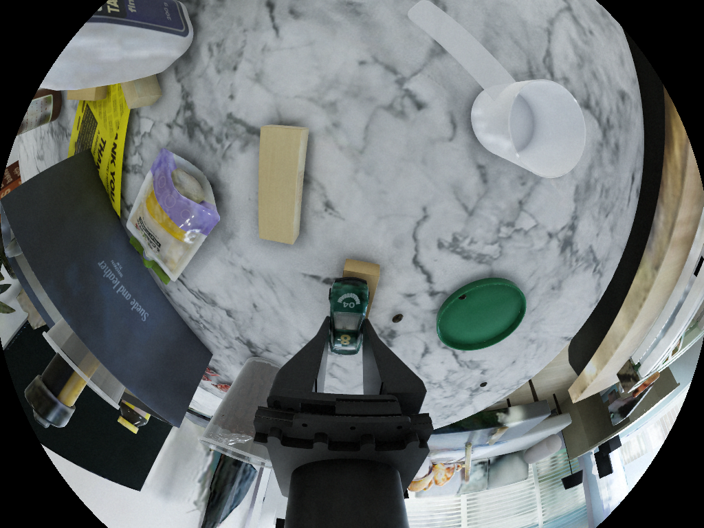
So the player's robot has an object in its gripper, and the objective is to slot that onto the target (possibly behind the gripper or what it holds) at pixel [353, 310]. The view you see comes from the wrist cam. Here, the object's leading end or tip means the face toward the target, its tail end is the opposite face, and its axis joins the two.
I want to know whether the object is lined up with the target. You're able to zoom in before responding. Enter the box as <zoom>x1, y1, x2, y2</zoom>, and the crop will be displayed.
<zoom>270, 210, 430, 370</zoom>
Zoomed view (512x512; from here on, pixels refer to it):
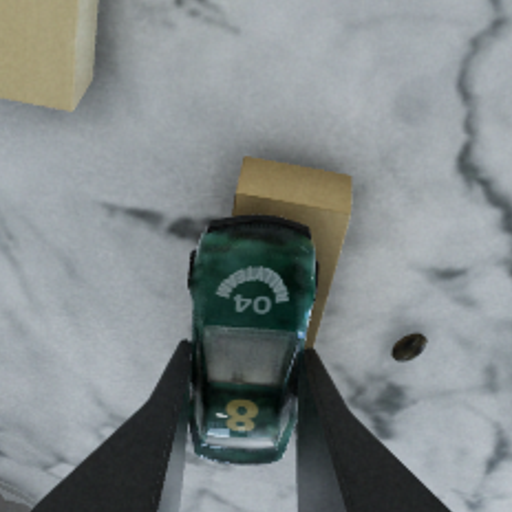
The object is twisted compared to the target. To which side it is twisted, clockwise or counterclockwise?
Counterclockwise
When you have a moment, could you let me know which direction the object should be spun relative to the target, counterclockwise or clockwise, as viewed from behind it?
Clockwise
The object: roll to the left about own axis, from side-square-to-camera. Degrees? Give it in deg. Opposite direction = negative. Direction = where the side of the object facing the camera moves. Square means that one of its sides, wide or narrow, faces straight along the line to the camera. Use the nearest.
-3
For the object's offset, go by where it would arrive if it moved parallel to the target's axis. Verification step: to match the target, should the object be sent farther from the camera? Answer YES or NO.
YES
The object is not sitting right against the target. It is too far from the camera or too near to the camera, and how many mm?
Too near to the camera, by 3 mm.
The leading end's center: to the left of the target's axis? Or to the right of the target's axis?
left
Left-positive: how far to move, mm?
-5 mm
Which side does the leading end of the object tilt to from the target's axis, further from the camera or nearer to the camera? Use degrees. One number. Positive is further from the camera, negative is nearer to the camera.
3
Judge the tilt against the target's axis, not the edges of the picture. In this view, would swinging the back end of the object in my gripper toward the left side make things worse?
No
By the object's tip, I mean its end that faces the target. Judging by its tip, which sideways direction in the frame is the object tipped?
Left
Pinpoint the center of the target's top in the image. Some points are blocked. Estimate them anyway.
(267, 323)
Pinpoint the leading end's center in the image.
(247, 321)
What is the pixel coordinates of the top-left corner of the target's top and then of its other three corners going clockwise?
(233, 190), (353, 212), (292, 423), (199, 407)
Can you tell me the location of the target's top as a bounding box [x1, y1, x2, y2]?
[199, 190, 353, 423]
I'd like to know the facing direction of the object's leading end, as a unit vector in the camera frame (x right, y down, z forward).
[-0.01, -0.54, 0.84]
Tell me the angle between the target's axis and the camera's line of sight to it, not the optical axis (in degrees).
46°
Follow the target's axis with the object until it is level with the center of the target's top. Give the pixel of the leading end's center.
(249, 311)
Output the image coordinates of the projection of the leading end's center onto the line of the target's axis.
(265, 334)
